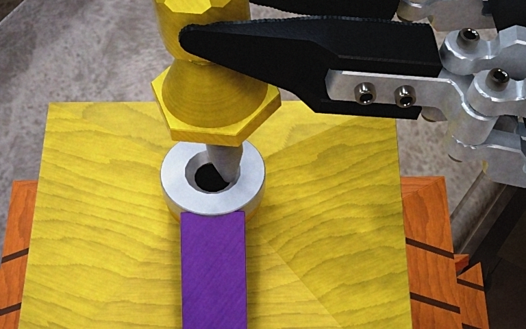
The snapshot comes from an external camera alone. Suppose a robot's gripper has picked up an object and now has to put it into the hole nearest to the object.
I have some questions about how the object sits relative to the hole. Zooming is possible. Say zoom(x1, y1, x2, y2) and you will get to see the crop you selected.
zoom(170, 100, 330, 260)
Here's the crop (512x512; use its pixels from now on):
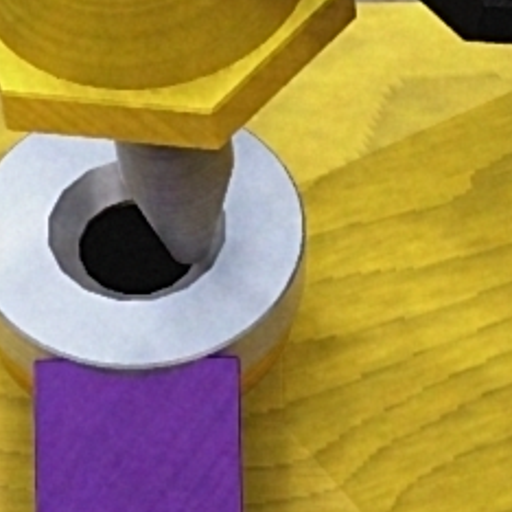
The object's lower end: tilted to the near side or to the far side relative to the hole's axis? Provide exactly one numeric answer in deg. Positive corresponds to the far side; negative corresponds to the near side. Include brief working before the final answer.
If it were straight, the object would be seen about 37° from end-on
It's seen about 38° from end-on
Its back end leans 38 - 37 = 1° to the far side, so its lower end points to the near side
So: -1
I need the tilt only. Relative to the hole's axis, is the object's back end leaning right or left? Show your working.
Lower end at x=190, y=248
20 mm back along its center line: x=167, y=102
If it were straight, that would be at x=183, y=104
The difference has a component of 16.0 px left
At about 11.85 px/mm, that's 16.0 / 11.85 = 1.4 mm
Its back end leans asin(1.4 / 20) = 4° that way, so its lower end points right
So: Left
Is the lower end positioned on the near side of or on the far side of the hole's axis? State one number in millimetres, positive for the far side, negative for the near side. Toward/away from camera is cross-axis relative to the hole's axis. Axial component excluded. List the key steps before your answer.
Lower end at x=190, y=248, hole at x=136, y=229
Gap along the axis ≈ 0.7 mm
Pushed straight in, it lands at x=190, y=252
Its miss has a component of 27.1 px to the near side
Scale that way ≈ 9.02 px/mm
Offset = 27.1 / 9.02 = 3.0 mm
So: -3.0
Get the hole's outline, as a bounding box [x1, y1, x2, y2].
[54, 164, 219, 295]
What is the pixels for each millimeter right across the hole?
11.3
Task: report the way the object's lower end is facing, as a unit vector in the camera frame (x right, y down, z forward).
[0.08, 0.62, 0.78]
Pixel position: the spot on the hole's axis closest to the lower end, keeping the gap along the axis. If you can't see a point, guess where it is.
x=136, y=224
